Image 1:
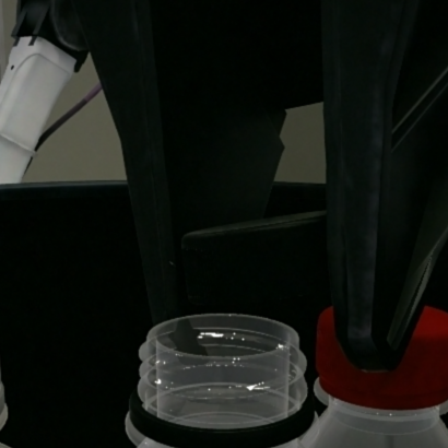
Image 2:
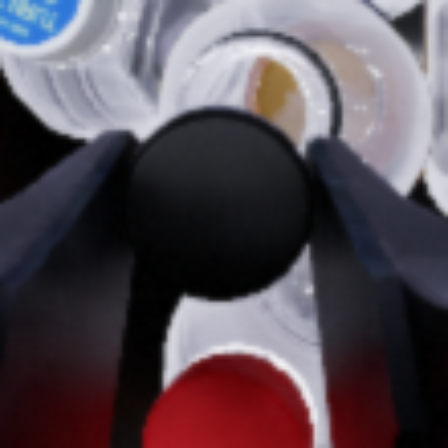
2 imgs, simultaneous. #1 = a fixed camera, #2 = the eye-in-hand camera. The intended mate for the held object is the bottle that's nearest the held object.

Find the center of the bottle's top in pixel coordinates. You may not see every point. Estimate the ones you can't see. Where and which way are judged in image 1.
[222, 333]
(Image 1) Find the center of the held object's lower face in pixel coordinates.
[275, 287]
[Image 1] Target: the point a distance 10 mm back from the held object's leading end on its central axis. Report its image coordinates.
[266, 230]
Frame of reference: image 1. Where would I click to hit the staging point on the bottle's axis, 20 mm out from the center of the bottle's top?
[223, 211]
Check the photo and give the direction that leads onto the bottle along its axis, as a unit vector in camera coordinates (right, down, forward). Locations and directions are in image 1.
[0.00, 0.96, 0.27]
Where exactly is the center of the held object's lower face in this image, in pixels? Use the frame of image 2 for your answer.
[219, 197]
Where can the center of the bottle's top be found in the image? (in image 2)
[242, 115]
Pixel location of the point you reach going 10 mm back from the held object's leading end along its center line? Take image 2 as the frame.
[217, 206]
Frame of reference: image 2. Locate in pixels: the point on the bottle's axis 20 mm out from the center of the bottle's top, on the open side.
[214, 116]
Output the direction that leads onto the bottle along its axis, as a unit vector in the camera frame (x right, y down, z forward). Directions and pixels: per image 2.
[0.22, -0.06, 0.97]
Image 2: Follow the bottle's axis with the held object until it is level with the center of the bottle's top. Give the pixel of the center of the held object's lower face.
[226, 194]
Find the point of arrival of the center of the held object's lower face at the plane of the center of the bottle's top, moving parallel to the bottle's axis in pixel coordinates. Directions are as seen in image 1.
[274, 316]
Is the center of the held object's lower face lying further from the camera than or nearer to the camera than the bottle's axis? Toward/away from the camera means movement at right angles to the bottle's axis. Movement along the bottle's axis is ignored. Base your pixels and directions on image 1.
further
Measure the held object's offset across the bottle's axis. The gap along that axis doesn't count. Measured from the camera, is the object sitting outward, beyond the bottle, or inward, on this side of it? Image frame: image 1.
Outward
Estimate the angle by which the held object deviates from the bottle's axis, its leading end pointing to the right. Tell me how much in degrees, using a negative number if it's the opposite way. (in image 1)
9
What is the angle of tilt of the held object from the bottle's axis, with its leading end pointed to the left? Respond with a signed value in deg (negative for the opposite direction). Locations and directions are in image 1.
-9
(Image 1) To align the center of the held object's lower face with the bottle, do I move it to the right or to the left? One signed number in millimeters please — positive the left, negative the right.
8.7
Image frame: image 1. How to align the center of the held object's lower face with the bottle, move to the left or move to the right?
left
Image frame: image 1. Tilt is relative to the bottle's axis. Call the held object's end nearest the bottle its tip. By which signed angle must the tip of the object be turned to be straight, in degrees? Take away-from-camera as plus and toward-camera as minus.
+7°
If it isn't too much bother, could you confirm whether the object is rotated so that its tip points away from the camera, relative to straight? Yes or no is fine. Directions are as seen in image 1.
No
